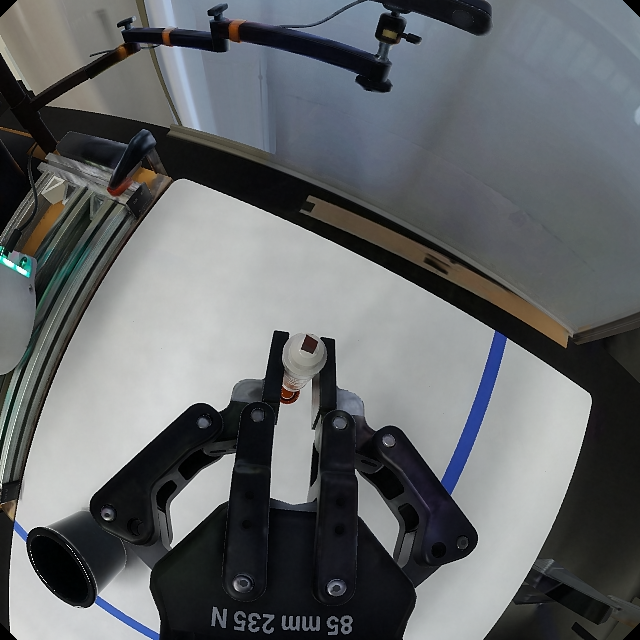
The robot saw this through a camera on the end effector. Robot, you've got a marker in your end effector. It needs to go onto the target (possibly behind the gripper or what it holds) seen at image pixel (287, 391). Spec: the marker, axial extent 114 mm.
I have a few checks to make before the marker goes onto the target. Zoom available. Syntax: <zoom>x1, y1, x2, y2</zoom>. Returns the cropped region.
<zoom>250, 330, 350, 430</zoom>
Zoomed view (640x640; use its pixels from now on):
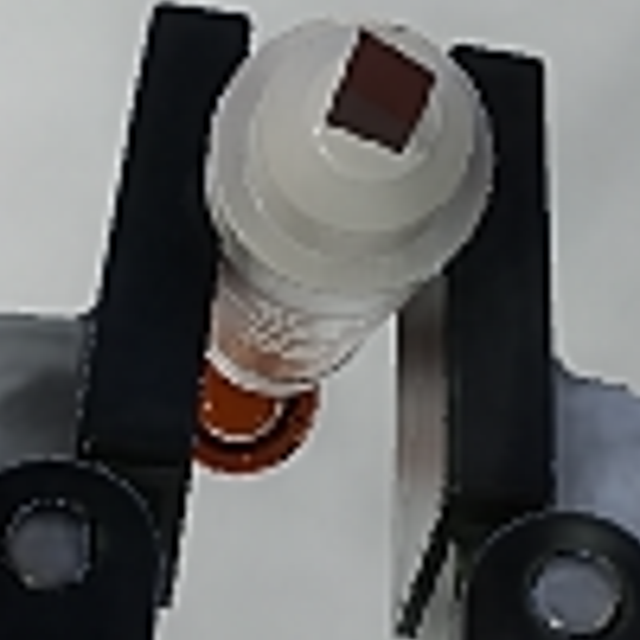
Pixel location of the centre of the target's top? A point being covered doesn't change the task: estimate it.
(237, 393)
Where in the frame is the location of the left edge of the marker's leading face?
(192, 308)
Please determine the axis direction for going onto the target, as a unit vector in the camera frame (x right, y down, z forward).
[-0.10, 0.24, 0.97]
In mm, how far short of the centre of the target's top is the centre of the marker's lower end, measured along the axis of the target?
Hard to tell when looking along the axis: about 0 to 16 mm. A side view would settle it.
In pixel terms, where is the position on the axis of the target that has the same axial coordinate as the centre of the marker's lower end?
(237, 393)
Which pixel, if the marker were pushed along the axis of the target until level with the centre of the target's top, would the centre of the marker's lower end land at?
(276, 312)
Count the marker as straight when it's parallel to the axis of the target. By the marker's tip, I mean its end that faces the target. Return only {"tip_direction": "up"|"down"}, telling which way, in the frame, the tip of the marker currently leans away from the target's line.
{"tip_direction": "down"}
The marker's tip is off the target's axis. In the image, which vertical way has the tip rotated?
Down
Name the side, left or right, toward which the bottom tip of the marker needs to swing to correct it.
right
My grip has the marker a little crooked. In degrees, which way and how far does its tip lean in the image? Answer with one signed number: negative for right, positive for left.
2°
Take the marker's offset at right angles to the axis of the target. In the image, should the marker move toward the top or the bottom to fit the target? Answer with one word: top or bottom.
bottom
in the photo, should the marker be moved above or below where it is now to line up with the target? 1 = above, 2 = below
2
